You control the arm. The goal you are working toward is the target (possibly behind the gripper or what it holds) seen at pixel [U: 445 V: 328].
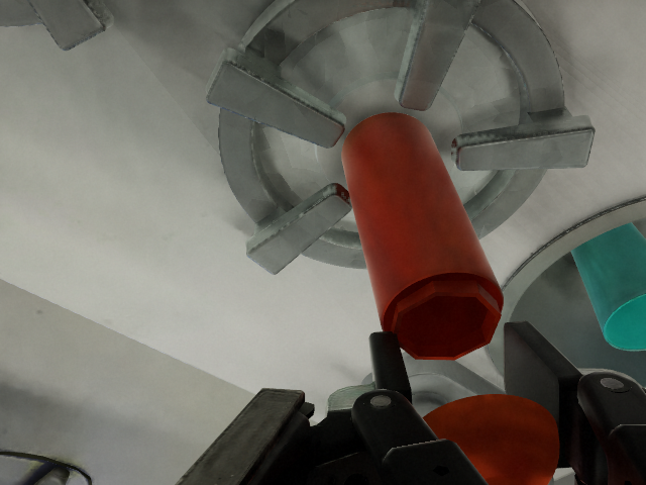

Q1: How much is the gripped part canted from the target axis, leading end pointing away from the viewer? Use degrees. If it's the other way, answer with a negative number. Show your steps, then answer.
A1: If it were straight, the gripped part would be seen about 62° from end-on
It's seen about 56° from end-on
Its tail end leans 62 - 56 = 6° toward the viewer, so its leading end points away from the viewer
Final answer: 6

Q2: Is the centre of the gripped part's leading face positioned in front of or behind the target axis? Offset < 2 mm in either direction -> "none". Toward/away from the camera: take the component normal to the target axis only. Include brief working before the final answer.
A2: Leading end at [479, 443], target at [445, 328]
Gap along the axis ≈ 32.1 mm
Pushed straight on, it lands at [451, 333]
Its miss has a component of 6.8 px away from the viewer
Scale that way ≈ 2.34 px/mm
Offset = 6.8 / 2.34 = 2.9 mm
Final answer: Behind

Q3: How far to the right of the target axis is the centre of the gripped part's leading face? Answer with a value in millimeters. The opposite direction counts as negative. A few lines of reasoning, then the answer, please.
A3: Leading end at [479, 443], target at [445, 328]
Gap along the axis ≈ 32.1 mm
Pushed straight on, it lands at [451, 333]
Its miss has a component of 4.0 px to the right
Scale that way ≈ 3.76 px/mm
Offset = 4.0 / 3.76 = 1.1 mm
Final answer: 1.1
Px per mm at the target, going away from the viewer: 2.4
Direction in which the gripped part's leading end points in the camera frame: [-0.01, -0.57, 0.82]
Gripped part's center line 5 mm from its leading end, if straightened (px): [484, 463]
